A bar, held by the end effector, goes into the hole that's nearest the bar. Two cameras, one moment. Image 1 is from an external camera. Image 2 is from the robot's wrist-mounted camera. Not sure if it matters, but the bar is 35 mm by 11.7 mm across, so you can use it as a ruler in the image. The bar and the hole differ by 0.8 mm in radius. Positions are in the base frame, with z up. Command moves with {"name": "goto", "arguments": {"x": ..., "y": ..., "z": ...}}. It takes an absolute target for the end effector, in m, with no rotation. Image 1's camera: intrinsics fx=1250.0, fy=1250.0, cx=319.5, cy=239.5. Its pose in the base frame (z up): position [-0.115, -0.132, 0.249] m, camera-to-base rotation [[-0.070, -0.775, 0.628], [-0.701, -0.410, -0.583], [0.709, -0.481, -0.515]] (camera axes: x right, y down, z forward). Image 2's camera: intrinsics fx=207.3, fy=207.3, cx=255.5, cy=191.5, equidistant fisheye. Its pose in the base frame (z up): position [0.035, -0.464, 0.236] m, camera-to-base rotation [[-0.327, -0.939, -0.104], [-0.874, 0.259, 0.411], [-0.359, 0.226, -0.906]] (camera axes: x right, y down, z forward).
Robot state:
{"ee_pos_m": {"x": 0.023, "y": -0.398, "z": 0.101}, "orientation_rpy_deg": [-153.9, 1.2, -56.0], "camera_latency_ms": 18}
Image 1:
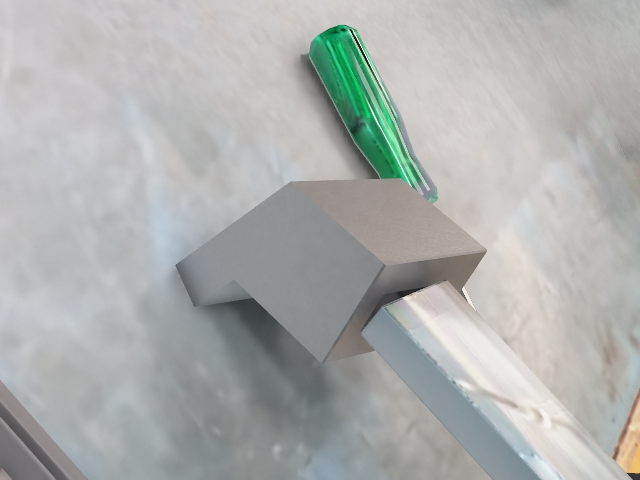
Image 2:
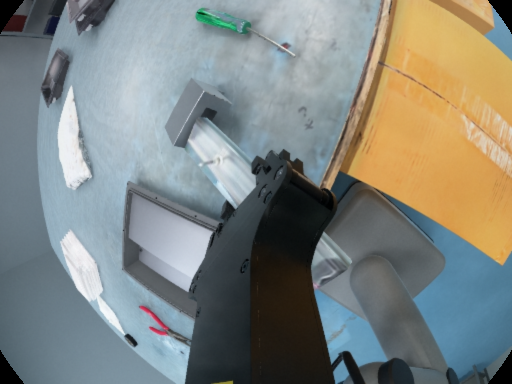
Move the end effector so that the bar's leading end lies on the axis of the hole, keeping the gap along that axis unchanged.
{"name": "goto", "arguments": {"x": 0.026, "y": -0.406, "z": 0.097}}

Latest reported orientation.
[-153.9, 1.2, -56.0]
